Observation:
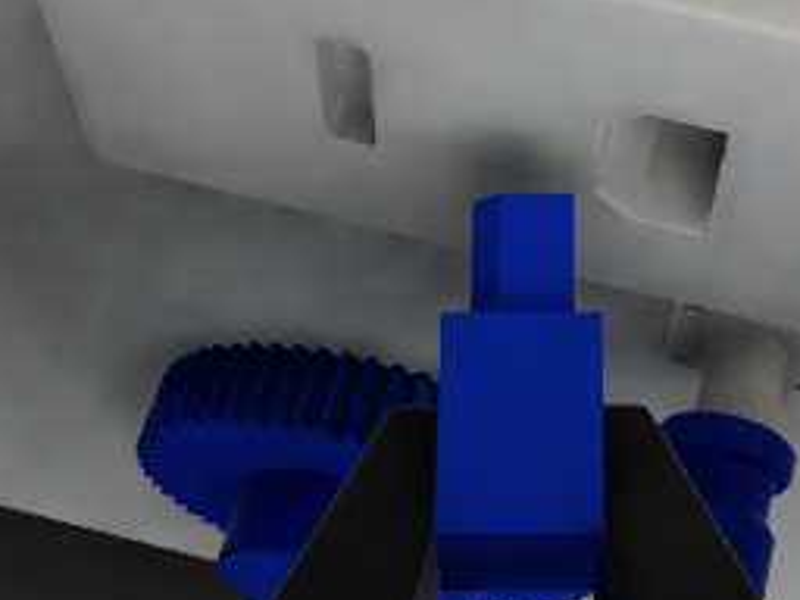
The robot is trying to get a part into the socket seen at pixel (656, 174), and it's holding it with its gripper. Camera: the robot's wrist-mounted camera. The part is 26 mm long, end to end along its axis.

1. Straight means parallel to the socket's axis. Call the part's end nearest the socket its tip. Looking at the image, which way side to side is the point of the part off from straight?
Left
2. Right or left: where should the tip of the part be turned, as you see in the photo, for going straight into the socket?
right
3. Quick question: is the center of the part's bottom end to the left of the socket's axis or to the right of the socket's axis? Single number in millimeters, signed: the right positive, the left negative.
-9.5
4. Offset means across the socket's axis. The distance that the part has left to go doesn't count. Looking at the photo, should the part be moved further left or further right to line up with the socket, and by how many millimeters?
Further right, 9.5 mm
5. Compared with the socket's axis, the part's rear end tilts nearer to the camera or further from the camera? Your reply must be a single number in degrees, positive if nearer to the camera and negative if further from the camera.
-4
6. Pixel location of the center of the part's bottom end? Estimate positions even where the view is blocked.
[522, 230]
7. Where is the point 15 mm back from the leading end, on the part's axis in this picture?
[519, 413]
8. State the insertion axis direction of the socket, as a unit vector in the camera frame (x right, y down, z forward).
[0.22, -0.78, 0.58]
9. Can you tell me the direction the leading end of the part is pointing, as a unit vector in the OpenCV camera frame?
[-0.02, -0.86, 0.51]
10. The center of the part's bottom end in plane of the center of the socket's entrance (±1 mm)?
No
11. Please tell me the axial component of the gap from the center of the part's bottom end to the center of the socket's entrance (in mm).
7.7
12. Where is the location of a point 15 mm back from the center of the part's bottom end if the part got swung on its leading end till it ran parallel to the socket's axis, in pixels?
[472, 401]
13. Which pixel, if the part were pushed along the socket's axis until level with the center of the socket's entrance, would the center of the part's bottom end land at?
[546, 149]
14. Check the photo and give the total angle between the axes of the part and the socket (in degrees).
15
